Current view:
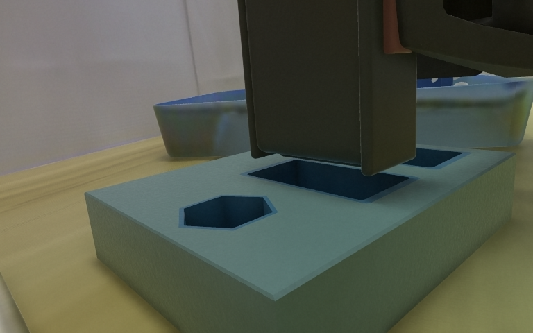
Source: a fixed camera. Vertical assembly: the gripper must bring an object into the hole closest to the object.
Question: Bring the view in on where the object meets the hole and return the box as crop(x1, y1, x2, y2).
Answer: crop(190, 0, 490, 300)
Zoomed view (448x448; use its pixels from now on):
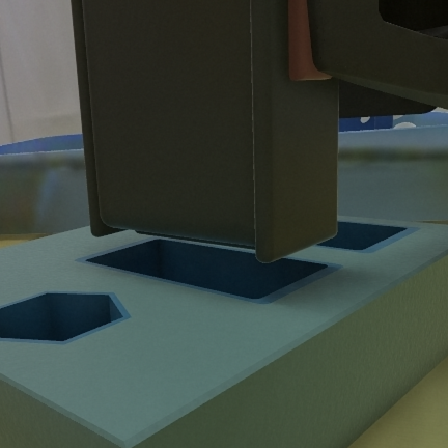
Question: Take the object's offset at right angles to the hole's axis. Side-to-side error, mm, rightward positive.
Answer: 1.9 mm
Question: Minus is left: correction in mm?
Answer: -1.9 mm
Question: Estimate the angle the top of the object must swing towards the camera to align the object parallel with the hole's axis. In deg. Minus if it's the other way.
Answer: 1
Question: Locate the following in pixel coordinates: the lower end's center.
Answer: (204, 242)
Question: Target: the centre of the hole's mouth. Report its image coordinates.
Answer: (197, 262)
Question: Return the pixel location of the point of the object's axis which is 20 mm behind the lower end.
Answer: (200, 150)
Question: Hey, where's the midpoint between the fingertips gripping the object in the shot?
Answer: (183, 49)
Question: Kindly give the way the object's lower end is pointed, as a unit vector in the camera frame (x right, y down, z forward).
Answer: [0.08, 0.97, 0.23]
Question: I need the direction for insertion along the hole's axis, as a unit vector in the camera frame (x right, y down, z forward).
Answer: [0.08, 0.97, 0.24]
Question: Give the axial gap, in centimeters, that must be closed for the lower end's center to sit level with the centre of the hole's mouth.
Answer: 0.52 cm
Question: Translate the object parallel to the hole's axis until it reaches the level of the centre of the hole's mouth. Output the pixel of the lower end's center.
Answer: (205, 264)
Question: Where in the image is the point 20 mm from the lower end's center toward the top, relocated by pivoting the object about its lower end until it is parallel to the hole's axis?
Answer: (200, 150)
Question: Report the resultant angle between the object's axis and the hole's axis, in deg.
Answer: 1
